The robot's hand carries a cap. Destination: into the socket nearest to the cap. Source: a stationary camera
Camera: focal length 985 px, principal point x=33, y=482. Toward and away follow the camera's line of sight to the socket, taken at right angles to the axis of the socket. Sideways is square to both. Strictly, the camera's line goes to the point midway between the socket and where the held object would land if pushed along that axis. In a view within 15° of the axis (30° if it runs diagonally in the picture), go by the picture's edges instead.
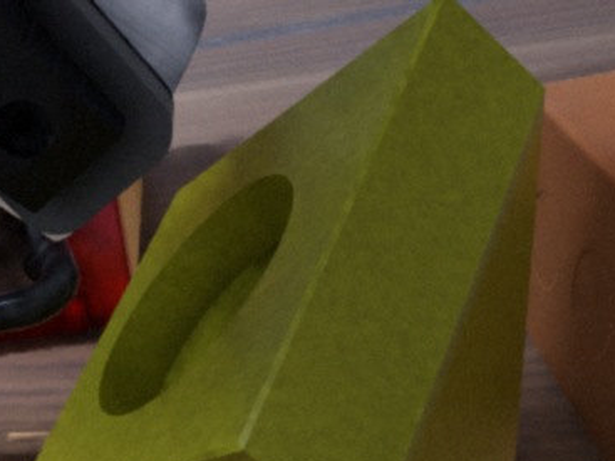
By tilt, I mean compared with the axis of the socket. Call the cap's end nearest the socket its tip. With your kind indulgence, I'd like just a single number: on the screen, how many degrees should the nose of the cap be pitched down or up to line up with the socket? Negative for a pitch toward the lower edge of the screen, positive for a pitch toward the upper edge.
-4°
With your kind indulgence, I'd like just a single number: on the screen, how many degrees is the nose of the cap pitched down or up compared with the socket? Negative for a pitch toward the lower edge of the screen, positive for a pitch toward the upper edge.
+4°
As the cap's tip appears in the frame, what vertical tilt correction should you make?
Tip tilted down
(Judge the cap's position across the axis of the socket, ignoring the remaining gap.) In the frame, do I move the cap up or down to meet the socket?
down
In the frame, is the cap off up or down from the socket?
up
